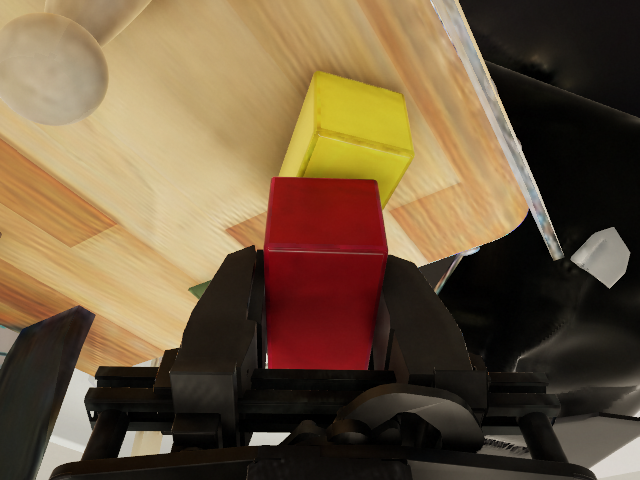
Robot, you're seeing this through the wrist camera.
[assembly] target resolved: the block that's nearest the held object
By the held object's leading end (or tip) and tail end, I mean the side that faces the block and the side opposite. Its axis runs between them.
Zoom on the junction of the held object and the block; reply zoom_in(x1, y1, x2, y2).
zoom_in(150, 70, 460, 380)
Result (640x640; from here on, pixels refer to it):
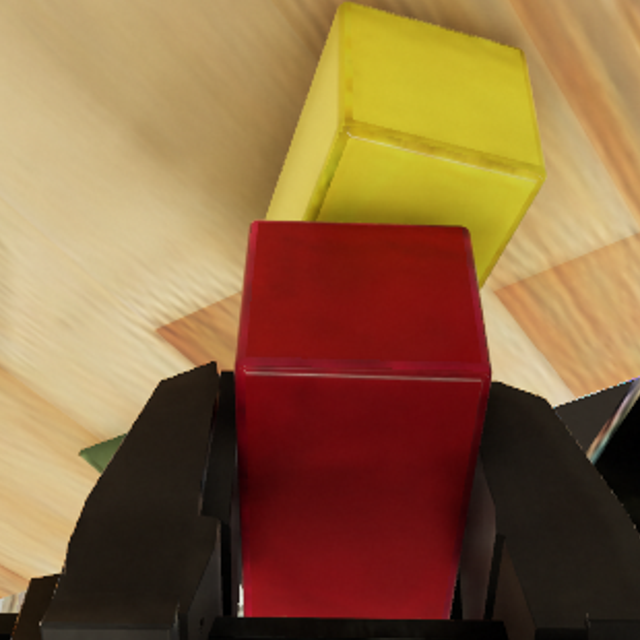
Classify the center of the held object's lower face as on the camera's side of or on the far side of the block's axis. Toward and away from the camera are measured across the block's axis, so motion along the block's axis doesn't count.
Far side
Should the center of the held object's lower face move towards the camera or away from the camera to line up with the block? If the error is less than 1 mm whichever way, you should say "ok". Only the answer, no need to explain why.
Towards
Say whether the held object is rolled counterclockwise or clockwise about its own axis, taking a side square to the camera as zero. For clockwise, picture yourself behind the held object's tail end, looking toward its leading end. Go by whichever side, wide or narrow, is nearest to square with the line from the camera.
Clockwise
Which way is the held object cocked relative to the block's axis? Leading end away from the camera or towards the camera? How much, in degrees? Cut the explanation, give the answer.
Away, 8 degrees
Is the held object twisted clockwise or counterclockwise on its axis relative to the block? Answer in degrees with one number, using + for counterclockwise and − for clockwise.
15
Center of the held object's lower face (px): (350, 383)
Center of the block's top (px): (374, 303)
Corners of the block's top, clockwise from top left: (340, 124), (553, 176), (399, 434), (233, 404)
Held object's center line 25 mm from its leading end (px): (352, 511)
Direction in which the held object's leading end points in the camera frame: [-0.01, -0.66, 0.75]
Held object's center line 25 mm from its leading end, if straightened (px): (351, 527)
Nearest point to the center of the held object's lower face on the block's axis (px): (375, 340)
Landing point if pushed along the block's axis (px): (350, 347)
